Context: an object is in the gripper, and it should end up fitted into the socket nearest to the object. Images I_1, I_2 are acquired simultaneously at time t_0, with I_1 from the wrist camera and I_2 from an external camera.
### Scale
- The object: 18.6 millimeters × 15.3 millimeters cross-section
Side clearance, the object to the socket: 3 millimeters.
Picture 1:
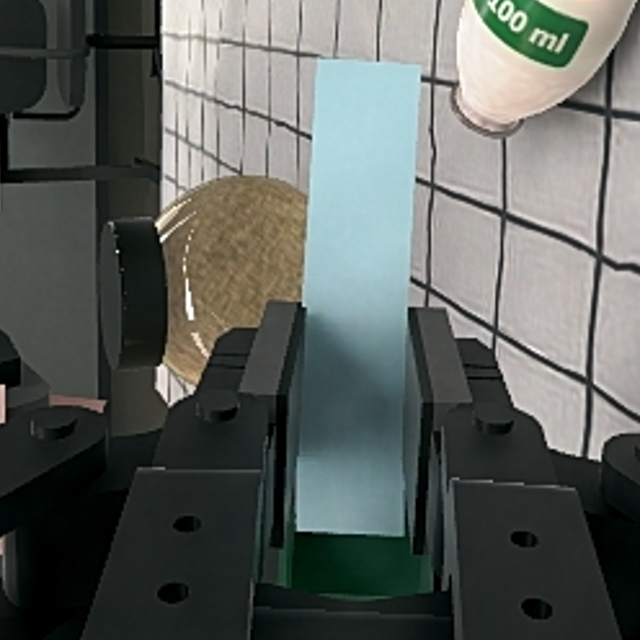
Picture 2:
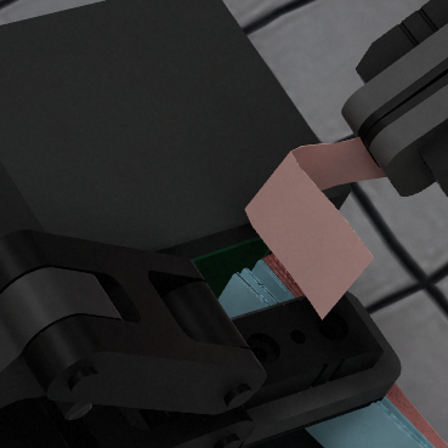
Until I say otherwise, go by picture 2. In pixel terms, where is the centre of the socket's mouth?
(209, 286)

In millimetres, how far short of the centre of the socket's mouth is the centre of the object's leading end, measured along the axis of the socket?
3.1 mm

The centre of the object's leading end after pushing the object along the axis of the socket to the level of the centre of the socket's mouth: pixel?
(236, 270)

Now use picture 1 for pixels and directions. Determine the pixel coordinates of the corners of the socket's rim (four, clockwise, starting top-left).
(290, 509), (432, 517), (444, 599), (281, 591)

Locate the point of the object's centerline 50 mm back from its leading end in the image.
(363, 214)

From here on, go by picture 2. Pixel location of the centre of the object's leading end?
(244, 283)

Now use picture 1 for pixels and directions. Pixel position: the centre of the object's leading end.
(347, 514)

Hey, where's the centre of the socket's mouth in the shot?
(362, 551)

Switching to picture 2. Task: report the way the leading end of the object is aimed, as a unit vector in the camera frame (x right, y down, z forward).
[-0.66, -0.70, 0.27]

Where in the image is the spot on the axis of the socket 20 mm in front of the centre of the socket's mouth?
(264, 370)

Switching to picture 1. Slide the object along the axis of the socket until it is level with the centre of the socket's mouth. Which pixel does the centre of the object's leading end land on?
(346, 530)

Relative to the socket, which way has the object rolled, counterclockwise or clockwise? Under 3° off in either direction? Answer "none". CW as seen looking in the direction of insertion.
none

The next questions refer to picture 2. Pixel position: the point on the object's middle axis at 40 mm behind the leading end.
(387, 439)

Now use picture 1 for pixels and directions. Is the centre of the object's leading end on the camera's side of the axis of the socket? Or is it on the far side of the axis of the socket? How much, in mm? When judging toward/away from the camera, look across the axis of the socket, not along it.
far side, 5.2 mm

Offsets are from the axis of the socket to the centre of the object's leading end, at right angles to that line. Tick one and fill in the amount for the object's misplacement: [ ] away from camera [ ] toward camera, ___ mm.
Away from camera, 5.2 mm

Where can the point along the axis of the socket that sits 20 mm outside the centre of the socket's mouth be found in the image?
(369, 437)

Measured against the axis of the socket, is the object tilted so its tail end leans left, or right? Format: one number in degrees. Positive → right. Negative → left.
-1

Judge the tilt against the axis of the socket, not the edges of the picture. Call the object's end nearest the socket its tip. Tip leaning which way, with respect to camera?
Toward the camera.
